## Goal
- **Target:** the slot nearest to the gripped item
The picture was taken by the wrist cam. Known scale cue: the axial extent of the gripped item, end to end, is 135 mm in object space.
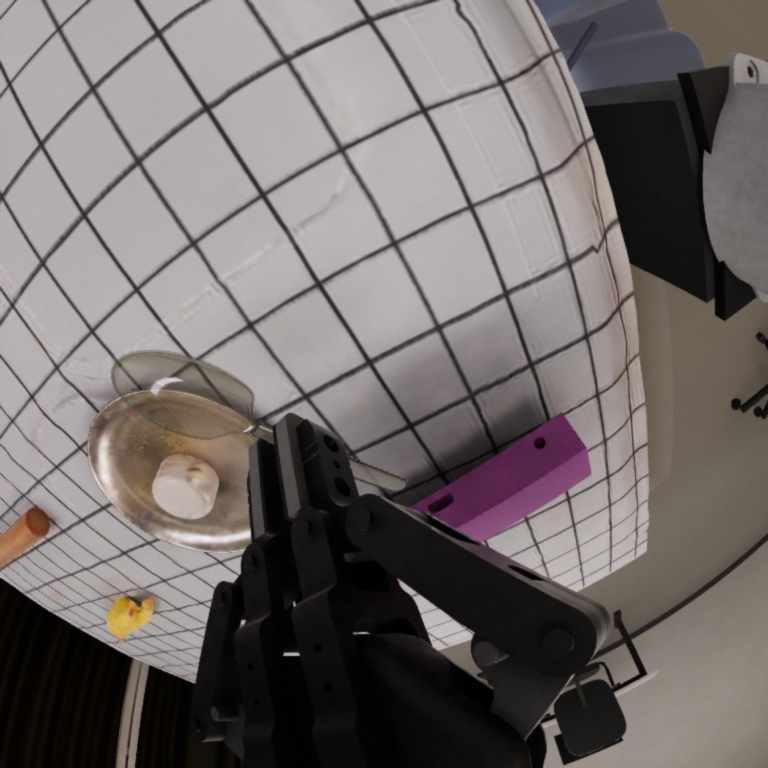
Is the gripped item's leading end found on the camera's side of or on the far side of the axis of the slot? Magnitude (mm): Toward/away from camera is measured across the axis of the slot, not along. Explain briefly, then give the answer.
Leading end at [403, 487], slot at [440, 504]
Gap along the axis ≈ 22.9 mm
Pushed straight in, it lands at [424, 498]
Its miss has a component of 17.5 px away from the camera
Scale that way ≈ 1.7 px/mm
Offset = 17.5 / 1.7 = 10.3 mm
Answer: Far side, 10.3 mm

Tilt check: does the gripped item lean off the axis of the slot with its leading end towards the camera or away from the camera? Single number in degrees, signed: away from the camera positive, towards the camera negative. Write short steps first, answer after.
If it were straight, the gripped item would be seen about 33° from end-on
It's seen about 37° from end-on
Its tail end leans 37 - 33 = 4° away from the camera, so its leading end points towards the camera
Answer: -4

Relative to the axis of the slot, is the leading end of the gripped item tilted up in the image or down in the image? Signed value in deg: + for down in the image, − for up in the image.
-4
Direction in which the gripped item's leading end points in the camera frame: [0.60, 0.41, 0.69]
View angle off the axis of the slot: 27°
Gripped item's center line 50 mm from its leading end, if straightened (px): [339, 453]
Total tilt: 6°
